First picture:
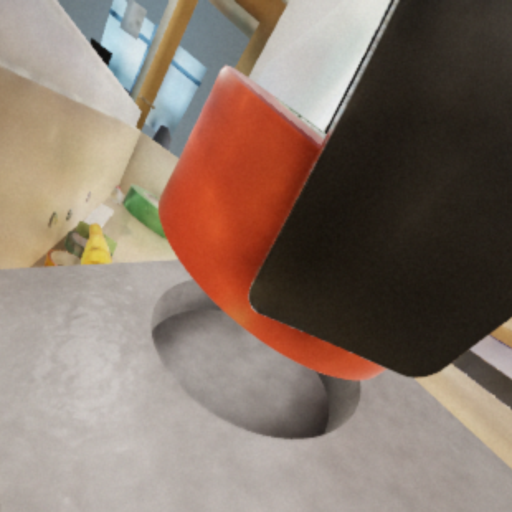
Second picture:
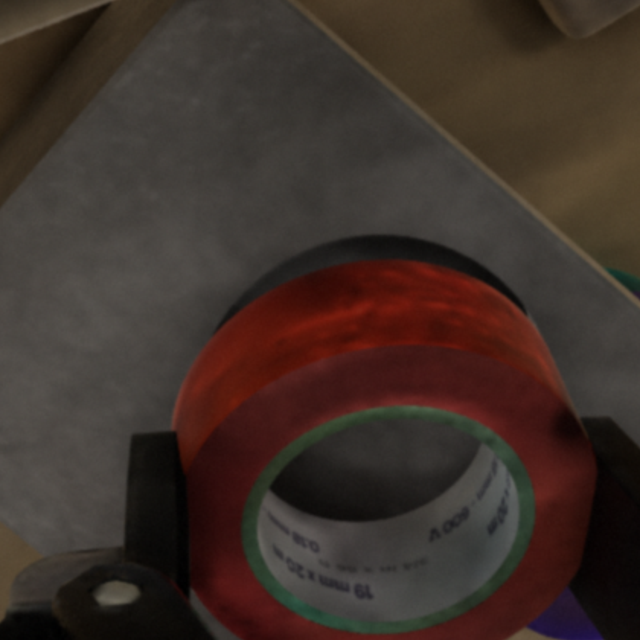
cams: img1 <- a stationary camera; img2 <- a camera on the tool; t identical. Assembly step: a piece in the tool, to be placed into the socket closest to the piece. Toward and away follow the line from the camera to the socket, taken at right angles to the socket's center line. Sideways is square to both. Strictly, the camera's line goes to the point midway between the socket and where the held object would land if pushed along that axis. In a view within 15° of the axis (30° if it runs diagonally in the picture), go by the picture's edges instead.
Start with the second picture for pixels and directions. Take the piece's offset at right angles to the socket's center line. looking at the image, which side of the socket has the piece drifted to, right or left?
left
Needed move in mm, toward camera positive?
-5 mm
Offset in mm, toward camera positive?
5 mm
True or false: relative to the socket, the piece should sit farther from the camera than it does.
True
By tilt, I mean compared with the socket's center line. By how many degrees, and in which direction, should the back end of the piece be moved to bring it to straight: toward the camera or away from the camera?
13°, toward the camera
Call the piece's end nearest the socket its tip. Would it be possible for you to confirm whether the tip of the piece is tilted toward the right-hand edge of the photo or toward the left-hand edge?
It is tilted toward the left-hand edge.
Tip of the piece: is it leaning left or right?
Left.
